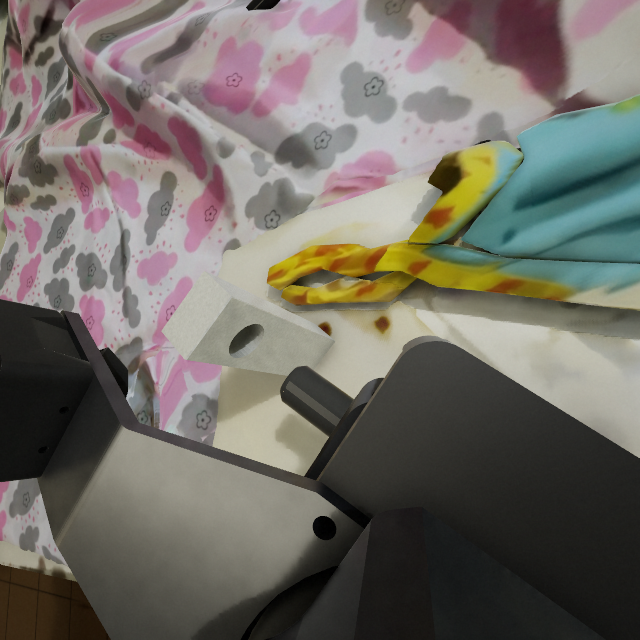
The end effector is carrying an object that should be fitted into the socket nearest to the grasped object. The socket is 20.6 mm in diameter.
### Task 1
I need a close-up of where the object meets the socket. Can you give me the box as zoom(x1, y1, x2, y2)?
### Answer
zoom(200, 260, 370, 430)
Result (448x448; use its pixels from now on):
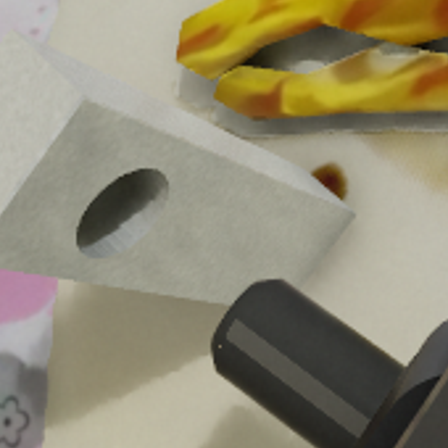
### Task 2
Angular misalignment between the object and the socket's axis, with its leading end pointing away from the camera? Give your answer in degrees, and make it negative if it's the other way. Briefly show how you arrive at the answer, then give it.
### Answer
If it were straight, the object would be seen about 65° from end-on
It's seen about 77° from end-on
Its tail end leans 77 - 65 = 12° further from the camera, so its leading end points nearer to the camera
Final answer: -12
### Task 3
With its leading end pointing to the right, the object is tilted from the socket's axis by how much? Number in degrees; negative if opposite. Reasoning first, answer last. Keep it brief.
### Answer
Leading end at (236, 314)
20 mm back along its center line: (332, 385)
If it were straight, that would be at (317, 395)
The difference has a component of 17.9 px to the right
At about 6.26 px/mm, that's 17.9 / 6.26 = 2.9 mm
Its tail end leans asin(2.9 / 20) = 8° that way, so its leading end points to the left
Final answer: -8
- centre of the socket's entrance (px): (124, 214)
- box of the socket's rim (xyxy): [76, 168, 169, 258]
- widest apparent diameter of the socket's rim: 113 px
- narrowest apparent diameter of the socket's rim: 61 px
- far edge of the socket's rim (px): (145, 235)
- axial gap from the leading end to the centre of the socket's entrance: 30.7 mm
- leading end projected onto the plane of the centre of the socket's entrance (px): (129, 207)
